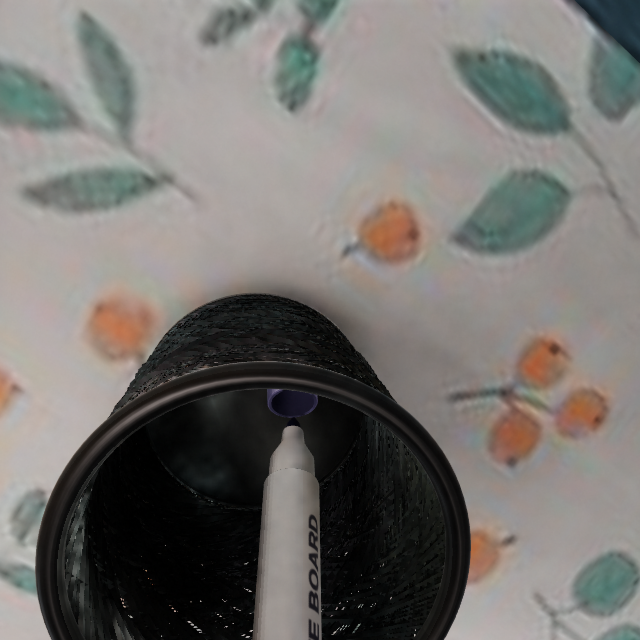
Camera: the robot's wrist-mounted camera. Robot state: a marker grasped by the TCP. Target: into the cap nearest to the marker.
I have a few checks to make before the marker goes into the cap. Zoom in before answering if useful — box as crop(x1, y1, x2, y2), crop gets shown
crop(220, 360, 370, 510)
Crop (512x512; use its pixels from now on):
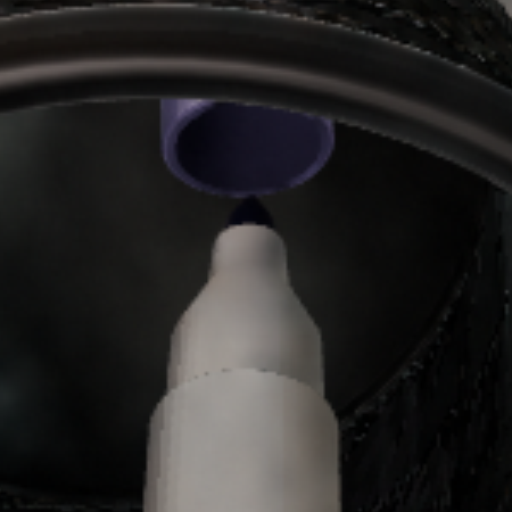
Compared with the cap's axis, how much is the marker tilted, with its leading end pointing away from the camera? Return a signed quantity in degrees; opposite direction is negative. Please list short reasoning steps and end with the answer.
Leading end at x=250, y=201
30 mm back along its center line: x=242, y=470
If it were straight, that would be at x=269, y=502
The difference has a component of 29.4 px towards the camera
At about 6.11 px/mm, that's 29.4 / 6.11 = 4.8 mm
Its tail end leans asin(4.8 / 30) = 9° that way, so its leading end points away from the camera
So: 9
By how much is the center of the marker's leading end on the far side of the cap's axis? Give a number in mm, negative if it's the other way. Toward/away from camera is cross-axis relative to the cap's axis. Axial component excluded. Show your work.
Leading end at x=250, y=201, cap at x=248, y=146
Gap along the axis ≈ 3.6 mm
Pushed straight in, it lands at x=248, y=169
Its miss has a component of 22.4 px away from the camera
Scale that way ≈ 6.56 px/mm
Offset = 22.4 / 6.56 = 3.4 mm
So: 3.4
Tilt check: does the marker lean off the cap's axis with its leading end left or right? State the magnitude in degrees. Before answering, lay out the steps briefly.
Leading end at x=250, y=201
30 mm back along its center line: x=242, y=470
If it were straight, that would be at x=269, y=502
The difference has a component of 24.6 px left
At about 12.38 px/mm, that's 24.6 / 12.38 = 2.0 mm
Its tail end leans asin(2.0 / 30) = 4° that way, so its leading end points right
So: 4° right
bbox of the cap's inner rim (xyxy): [175, 100, 321, 190]
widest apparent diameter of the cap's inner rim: 147 px
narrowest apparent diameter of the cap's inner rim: 89 px
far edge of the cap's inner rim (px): x=251, y=191
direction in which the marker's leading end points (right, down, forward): [-0.01, -0.59, 0.81]
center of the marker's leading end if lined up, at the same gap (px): x=250, y=179
